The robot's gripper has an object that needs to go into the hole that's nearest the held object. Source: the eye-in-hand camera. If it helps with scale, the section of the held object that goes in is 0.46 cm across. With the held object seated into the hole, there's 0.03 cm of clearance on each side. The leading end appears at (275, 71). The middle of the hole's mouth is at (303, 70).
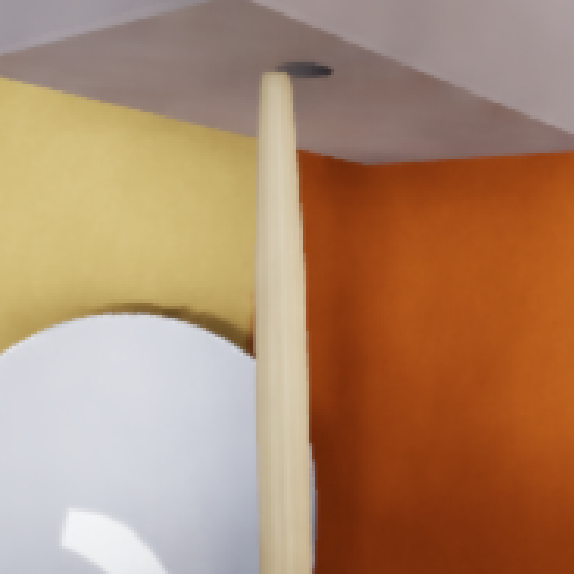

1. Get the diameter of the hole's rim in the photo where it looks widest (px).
58 px
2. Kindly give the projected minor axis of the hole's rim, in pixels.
15 px
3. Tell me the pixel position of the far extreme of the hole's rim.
(303, 77)
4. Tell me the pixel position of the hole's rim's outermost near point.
(304, 62)
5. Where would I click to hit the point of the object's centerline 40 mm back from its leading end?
(284, 484)
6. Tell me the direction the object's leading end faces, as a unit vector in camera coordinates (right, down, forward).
[-0.02, -0.96, -0.27]
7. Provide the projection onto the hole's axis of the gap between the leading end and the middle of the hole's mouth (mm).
0.8 mm
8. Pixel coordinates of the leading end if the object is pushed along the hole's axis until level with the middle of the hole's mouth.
(275, 62)
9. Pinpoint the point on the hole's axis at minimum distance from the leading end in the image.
(303, 79)
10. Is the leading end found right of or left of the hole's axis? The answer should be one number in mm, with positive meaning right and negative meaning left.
-2.5
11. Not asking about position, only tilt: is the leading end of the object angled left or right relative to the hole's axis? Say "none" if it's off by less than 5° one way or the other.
none
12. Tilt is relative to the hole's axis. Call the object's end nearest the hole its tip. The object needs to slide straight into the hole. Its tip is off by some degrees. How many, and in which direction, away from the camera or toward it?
15.1 degrees, toward the camera.
